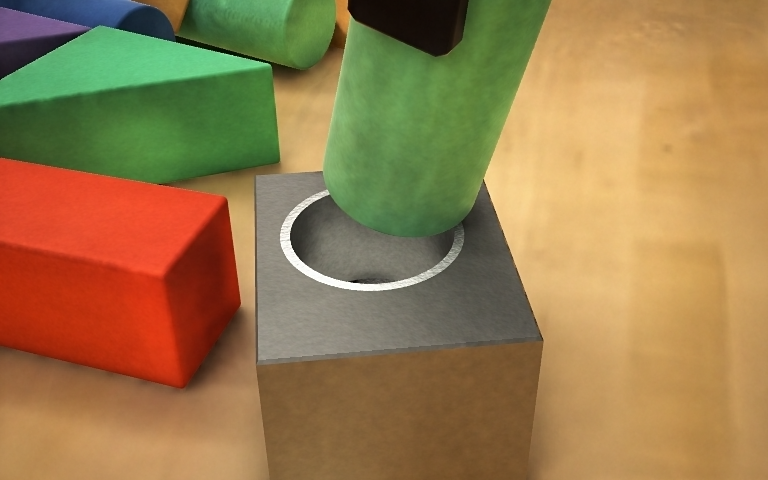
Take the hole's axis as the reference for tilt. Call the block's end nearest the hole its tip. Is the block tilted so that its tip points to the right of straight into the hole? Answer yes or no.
no
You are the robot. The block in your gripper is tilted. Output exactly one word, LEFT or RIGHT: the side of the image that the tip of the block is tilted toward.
LEFT
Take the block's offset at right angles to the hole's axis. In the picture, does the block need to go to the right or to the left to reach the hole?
It needs to go to the left.
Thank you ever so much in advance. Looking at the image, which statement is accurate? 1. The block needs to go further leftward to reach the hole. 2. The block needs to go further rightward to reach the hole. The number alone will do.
1
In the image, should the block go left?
Yes
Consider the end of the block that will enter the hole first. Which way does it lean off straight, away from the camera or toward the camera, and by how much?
Away from the camera, 14°
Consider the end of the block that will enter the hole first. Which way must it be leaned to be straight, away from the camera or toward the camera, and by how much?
Toward the camera, 14°
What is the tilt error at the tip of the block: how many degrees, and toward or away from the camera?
14° away from the camera
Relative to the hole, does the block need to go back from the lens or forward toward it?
Forward toward the lens, 12.4 mm.
